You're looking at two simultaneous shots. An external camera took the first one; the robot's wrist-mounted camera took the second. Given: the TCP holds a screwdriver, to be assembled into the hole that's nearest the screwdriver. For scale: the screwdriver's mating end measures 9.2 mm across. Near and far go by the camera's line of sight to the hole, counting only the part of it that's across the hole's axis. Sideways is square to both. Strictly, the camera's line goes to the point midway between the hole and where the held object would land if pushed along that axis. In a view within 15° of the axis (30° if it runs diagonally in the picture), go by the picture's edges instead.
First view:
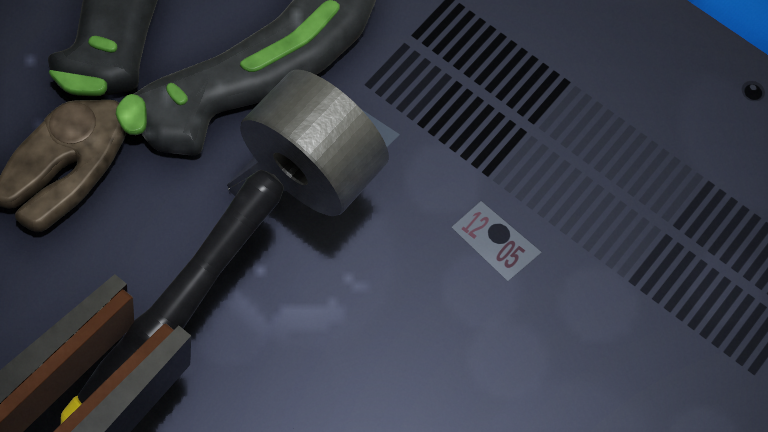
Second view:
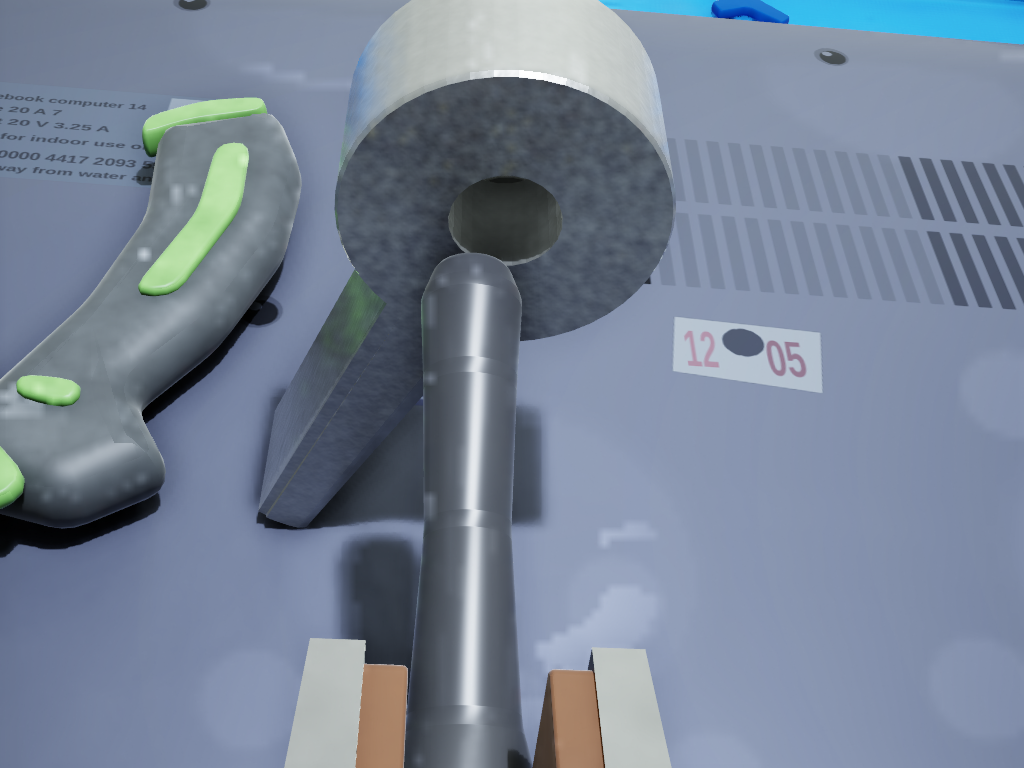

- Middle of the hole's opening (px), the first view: (290, 169)
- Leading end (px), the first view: (274, 174)
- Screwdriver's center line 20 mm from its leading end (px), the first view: (223, 242)
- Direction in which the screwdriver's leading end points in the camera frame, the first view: [0.60, -0.80, 0.04]
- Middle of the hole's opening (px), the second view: (505, 222)
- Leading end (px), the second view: (472, 263)
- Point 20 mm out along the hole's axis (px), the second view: (506, 376)
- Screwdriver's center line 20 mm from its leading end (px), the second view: (468, 460)
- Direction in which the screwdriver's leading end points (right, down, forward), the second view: [0.00, -0.90, 0.44]
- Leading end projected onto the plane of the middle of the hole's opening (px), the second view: (472, 245)
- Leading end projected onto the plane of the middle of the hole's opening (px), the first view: (281, 167)
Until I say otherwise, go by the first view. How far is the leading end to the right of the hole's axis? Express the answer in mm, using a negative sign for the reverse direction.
-2
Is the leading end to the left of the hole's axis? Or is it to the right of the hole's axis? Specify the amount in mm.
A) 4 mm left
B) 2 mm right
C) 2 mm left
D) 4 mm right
C
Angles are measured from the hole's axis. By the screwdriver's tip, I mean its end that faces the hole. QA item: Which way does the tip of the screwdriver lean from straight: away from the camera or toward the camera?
The tip leans 16° toward the camera.
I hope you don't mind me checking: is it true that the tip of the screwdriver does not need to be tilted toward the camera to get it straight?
Yes
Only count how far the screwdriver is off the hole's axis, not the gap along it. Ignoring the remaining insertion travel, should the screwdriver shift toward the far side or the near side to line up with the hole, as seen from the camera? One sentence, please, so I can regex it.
It should shift toward the near side.
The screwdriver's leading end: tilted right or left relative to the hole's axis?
Left
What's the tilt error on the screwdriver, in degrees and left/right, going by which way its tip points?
6° left
